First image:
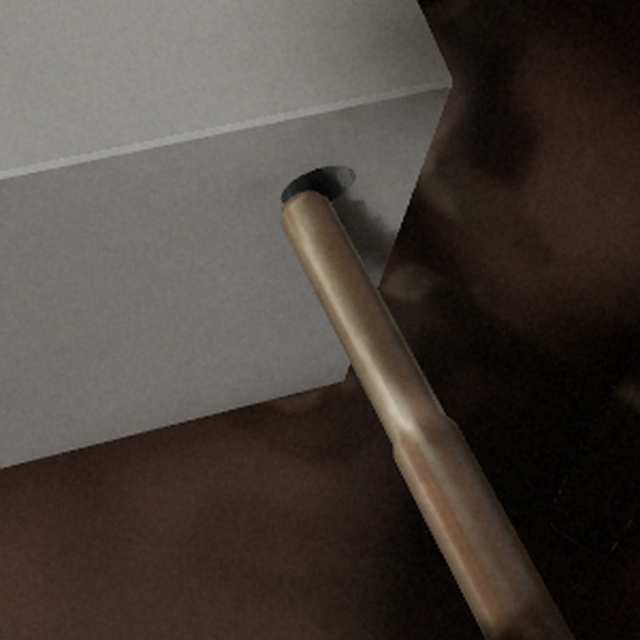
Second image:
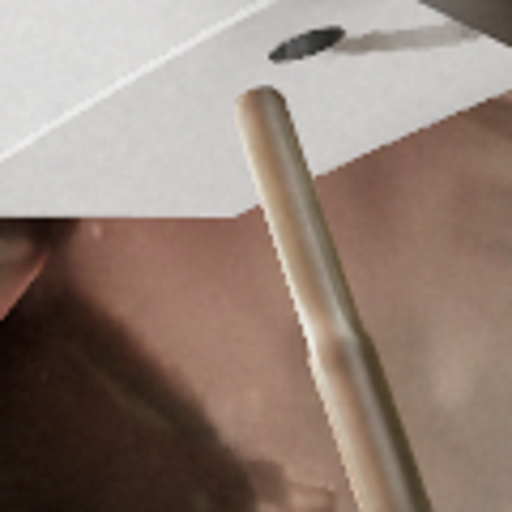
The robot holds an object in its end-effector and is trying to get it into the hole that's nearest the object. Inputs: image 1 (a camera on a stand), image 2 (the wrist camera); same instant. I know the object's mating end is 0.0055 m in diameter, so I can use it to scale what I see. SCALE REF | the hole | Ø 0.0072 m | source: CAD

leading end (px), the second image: (256, 97)
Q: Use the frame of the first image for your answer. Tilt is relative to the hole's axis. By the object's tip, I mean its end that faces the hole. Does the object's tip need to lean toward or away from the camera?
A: It needs to lean toward the camera.
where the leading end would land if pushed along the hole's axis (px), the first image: (286, 164)
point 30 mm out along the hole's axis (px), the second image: (414, 346)
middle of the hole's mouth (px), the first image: (318, 187)
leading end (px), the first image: (301, 205)
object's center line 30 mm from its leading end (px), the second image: (361, 407)
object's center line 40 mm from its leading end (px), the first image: (518, 618)
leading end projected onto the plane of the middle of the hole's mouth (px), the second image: (241, 55)
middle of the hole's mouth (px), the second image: (306, 44)
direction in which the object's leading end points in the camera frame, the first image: [-0.38, -0.65, 0.66]
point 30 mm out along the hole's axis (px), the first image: (435, 495)
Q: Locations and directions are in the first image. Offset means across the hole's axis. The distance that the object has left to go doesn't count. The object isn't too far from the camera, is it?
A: No, it isn't.
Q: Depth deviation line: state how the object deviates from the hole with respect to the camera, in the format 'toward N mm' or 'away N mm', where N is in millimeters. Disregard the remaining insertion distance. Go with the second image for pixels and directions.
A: toward 3.6 mm
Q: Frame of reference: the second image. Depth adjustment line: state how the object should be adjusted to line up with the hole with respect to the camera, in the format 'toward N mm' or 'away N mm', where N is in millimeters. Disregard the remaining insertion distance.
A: away 3.6 mm
